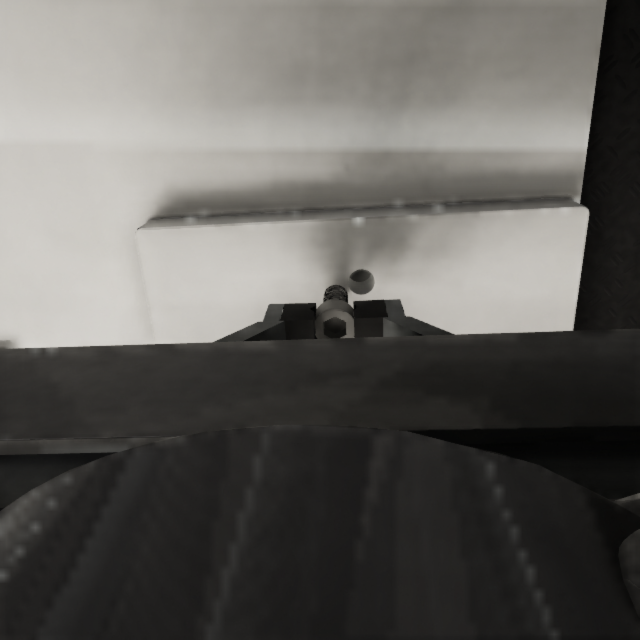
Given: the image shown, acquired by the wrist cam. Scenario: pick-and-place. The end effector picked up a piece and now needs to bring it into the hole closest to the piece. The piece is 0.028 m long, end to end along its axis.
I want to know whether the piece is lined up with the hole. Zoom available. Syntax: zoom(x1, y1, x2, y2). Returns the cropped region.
zoom(290, 230, 410, 350)
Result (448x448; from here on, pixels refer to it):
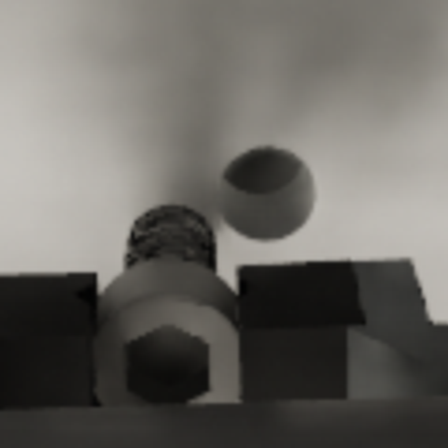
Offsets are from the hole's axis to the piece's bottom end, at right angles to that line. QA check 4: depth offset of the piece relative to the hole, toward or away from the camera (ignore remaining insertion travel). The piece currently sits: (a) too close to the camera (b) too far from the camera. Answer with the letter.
b
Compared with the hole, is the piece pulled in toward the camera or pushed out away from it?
Pushed out
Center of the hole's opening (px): [267, 194]
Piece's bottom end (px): [170, 244]
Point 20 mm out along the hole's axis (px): [279, 270]
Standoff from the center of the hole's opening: 2.1 mm
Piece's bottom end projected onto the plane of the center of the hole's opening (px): [170, 237]
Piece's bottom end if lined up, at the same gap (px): [268, 201]
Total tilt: 1°
